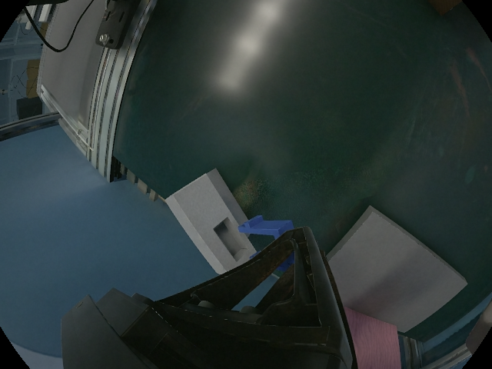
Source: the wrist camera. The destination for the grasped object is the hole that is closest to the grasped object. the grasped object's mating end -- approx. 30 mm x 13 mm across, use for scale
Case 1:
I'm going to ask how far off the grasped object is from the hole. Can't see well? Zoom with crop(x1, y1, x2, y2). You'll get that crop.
crop(180, 180, 280, 280)
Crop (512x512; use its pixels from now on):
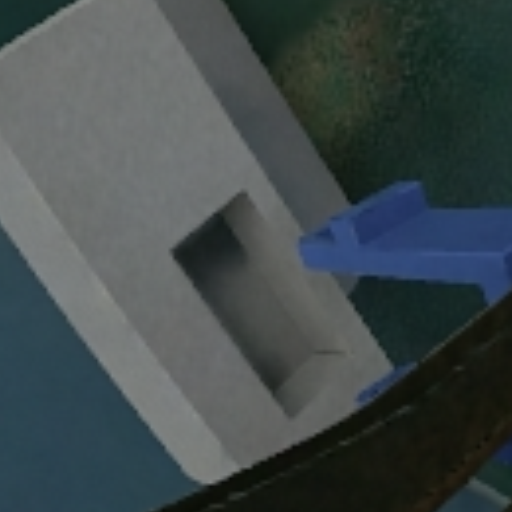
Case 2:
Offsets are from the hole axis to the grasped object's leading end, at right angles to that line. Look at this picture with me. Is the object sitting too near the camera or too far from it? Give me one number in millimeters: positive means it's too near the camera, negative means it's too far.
-10.9 mm
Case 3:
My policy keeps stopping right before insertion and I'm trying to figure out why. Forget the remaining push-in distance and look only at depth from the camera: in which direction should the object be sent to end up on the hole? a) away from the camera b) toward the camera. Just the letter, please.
b
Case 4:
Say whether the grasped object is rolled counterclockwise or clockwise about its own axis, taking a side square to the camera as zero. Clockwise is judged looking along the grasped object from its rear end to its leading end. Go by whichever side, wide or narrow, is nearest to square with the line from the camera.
Counterclockwise
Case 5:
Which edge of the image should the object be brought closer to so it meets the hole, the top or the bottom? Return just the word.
top
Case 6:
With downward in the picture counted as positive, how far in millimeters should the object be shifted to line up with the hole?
-1.1 mm
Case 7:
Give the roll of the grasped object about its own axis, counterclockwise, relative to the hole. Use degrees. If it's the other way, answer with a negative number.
-13
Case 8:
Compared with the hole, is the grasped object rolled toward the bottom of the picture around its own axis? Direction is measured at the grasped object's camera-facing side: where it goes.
No
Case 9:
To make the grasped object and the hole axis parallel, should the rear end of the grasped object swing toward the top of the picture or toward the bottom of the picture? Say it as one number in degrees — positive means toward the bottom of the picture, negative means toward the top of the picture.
-4
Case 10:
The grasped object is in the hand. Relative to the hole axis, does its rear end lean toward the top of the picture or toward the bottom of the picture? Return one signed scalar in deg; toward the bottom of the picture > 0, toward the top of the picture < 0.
4
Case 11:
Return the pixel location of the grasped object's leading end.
(354, 316)
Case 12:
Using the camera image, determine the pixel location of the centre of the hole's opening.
(267, 306)
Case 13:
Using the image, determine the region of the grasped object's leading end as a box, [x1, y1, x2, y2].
[291, 210, 413, 420]
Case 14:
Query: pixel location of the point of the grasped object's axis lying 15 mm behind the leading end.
(418, 326)
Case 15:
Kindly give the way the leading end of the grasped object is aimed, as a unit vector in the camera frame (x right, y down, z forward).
[-0.57, 0.15, 0.81]
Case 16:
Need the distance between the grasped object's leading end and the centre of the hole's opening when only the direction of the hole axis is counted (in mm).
7.1
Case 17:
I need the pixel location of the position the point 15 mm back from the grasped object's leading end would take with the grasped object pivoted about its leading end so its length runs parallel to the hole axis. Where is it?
(419, 318)
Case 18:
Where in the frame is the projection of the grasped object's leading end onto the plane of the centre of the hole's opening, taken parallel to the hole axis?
(327, 316)
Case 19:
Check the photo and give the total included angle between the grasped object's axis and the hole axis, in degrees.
4
